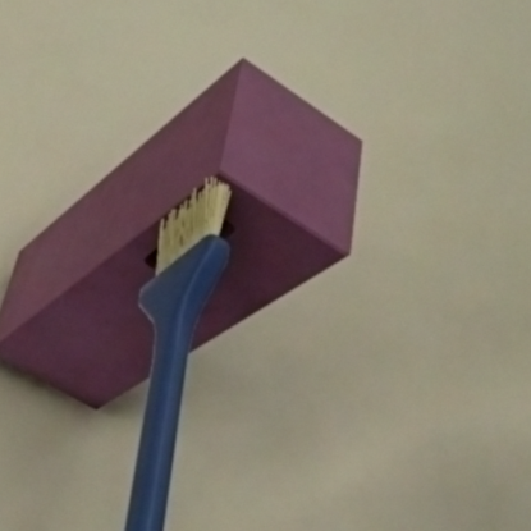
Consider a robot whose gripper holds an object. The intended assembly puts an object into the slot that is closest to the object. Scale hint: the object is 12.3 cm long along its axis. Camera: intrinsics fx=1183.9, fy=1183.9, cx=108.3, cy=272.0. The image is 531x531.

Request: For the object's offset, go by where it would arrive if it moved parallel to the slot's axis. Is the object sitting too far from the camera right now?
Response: No
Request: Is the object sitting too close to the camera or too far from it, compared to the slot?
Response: Too close
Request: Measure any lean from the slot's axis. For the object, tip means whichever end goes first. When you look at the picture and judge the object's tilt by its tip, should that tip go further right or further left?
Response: The tip should go further right.
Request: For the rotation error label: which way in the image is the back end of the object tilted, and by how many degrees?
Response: Right, 2°
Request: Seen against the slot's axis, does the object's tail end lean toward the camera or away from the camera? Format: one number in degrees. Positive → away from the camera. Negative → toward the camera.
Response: -7
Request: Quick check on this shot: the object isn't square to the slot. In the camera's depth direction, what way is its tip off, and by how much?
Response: Away from the camera, 7°
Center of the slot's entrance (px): (188, 245)
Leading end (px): (193, 205)
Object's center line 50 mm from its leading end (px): (161, 413)
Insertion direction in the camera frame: [0.21, -0.77, 0.60]
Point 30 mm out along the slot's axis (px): (161, 367)
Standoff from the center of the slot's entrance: 2.8 mm
